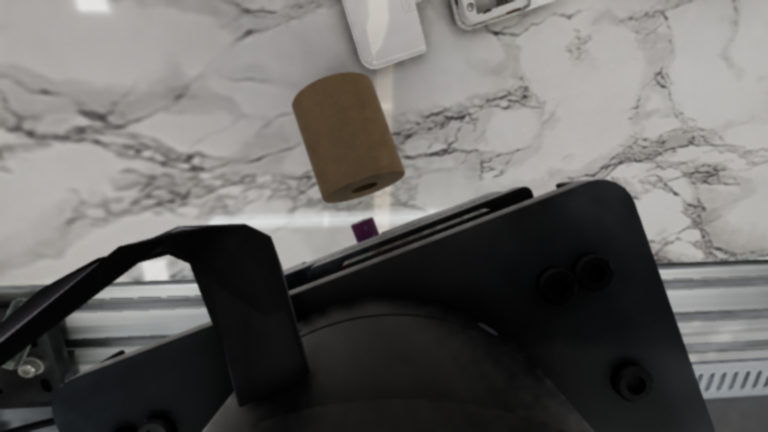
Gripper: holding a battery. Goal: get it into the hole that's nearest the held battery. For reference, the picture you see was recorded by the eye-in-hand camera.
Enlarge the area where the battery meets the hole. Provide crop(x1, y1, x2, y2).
crop(300, 170, 400, 270)
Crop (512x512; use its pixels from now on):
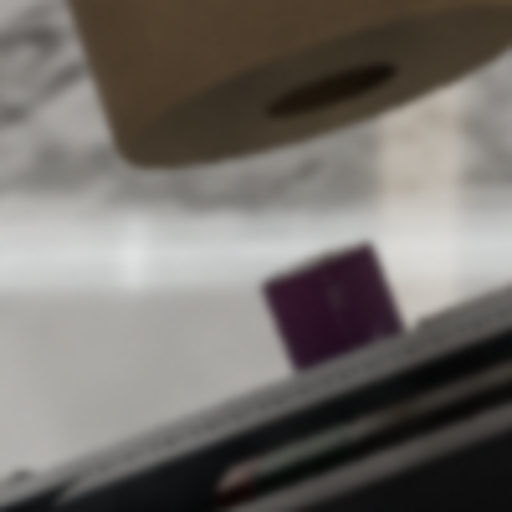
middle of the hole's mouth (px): (331, 91)
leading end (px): (313, 257)
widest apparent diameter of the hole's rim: 140 px
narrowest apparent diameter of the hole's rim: 29 px
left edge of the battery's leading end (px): (256, 279)
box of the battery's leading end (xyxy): [256, 234, 370, 280]
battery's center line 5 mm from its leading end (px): (335, 312)
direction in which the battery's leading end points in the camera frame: [-0.36, -0.93, -0.08]
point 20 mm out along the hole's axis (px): (408, 311)
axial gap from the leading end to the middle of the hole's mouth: 13.3 mm
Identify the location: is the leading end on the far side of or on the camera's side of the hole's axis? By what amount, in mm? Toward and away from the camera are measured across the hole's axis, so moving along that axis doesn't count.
1.8 mm to the camera's side
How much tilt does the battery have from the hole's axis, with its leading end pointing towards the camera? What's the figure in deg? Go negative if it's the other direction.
+11
